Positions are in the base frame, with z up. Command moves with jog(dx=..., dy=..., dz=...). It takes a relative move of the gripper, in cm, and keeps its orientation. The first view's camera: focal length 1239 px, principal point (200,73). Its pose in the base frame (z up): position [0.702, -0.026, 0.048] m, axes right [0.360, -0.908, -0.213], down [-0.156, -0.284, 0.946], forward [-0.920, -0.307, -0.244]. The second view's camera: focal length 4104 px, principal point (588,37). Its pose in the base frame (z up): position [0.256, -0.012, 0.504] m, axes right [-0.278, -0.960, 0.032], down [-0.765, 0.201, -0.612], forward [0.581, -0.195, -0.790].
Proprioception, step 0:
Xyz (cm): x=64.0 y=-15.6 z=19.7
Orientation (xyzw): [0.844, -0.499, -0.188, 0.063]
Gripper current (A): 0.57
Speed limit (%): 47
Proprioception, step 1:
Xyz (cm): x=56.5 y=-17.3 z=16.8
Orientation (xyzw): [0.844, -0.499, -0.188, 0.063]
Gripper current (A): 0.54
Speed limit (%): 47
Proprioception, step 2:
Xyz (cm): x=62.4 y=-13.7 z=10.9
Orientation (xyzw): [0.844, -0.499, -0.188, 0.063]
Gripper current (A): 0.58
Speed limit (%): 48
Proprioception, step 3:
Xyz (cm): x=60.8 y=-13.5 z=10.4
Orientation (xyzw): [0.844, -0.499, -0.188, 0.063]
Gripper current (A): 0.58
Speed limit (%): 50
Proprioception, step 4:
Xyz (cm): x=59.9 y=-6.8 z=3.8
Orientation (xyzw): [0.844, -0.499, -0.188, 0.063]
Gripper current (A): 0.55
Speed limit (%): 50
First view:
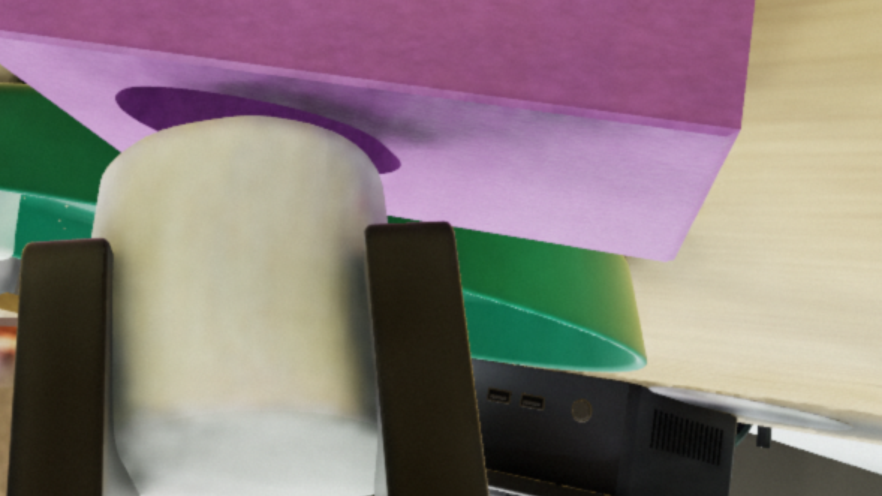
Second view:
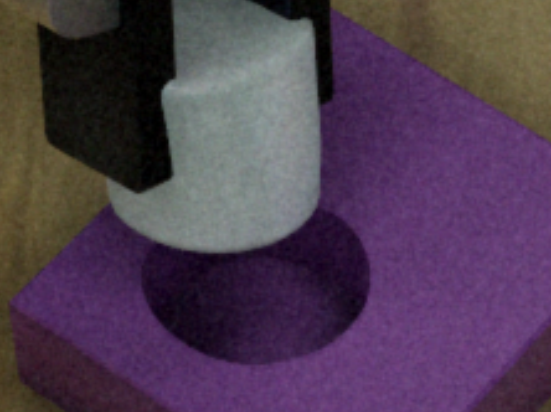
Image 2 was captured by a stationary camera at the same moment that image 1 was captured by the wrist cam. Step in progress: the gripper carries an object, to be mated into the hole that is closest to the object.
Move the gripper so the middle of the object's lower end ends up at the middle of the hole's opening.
jog(dx=-0.8, dy=-0.3, dz=-0.6)
